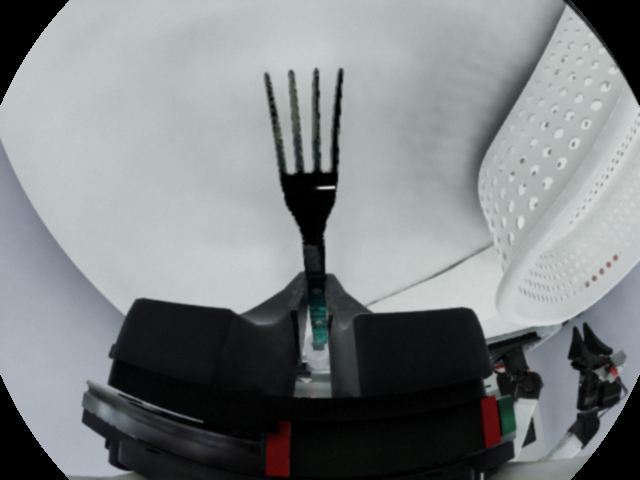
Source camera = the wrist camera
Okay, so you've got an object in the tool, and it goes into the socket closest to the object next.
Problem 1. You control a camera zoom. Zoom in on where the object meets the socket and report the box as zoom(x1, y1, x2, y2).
zoom(280, 290, 380, 390)
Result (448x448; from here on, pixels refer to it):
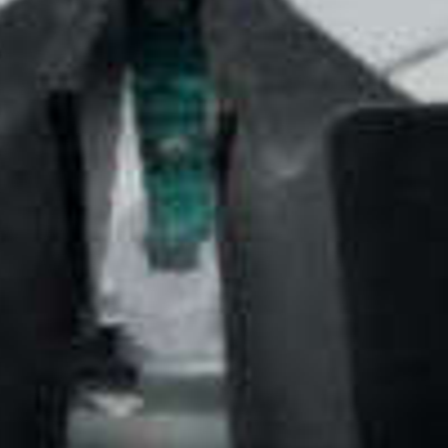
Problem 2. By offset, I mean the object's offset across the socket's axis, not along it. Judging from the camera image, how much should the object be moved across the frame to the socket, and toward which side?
3 mm toward the left
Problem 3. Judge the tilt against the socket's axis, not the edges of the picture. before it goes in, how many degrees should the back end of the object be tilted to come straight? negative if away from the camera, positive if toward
-2°
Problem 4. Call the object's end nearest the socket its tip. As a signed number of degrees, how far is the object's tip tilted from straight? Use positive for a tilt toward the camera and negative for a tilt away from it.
-2°
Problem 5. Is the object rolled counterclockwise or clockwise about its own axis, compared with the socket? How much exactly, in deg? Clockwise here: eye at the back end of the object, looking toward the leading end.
1 degree counterclockwise
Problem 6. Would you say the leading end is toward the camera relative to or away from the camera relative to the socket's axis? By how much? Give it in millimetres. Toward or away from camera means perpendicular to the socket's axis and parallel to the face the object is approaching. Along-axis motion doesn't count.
4 mm toward
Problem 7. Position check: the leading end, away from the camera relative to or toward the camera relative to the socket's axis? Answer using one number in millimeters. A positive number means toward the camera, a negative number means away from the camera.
+4
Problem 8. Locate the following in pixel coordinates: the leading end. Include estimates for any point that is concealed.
(180, 230)
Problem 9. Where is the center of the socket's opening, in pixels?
(169, 250)
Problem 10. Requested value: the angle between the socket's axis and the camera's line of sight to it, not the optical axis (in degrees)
20
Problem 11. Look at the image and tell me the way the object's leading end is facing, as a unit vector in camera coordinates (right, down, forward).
[0.03, 0.68, 0.73]
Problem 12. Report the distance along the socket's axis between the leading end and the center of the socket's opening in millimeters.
Can't tell exactly from this far: roughly 5 to 32 mm. A closer look would help.
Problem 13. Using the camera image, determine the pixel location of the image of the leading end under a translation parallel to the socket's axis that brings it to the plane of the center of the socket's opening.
(184, 264)
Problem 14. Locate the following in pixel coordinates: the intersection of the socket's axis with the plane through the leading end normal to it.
(164, 215)
